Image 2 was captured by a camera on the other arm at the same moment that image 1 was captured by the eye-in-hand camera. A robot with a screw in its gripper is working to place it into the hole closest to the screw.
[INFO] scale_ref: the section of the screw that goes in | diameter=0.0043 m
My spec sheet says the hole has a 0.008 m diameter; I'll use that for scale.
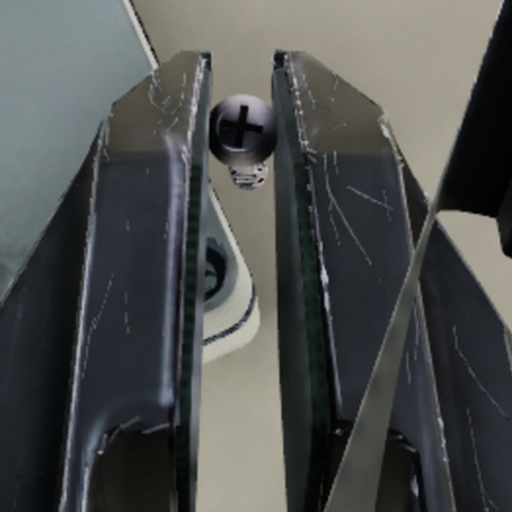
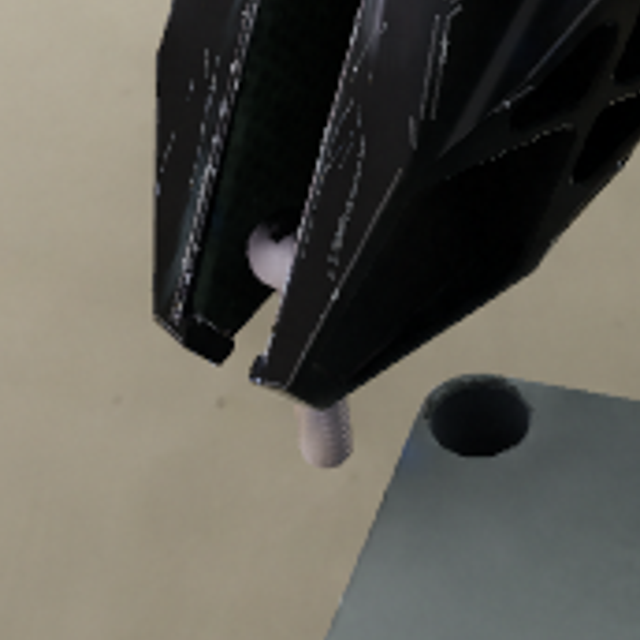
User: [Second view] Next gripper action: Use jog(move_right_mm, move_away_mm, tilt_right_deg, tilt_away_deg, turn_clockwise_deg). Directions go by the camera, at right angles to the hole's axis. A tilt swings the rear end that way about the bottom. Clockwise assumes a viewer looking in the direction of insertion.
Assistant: jog(12.4, 2.6, 0, -1, 0)
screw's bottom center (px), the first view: (249, 174)
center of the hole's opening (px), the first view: (190, 268)
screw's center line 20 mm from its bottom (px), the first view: (242, 135)
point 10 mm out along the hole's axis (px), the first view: (182, 256)
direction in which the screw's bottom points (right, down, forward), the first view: [0.05, 0.24, 0.97]
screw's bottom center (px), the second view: (327, 454)
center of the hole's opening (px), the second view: (479, 417)
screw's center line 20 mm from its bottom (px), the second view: (301, 267)
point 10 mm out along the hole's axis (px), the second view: (473, 329)
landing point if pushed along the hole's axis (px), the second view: (328, 458)
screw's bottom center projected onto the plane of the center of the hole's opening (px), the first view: (249, 174)
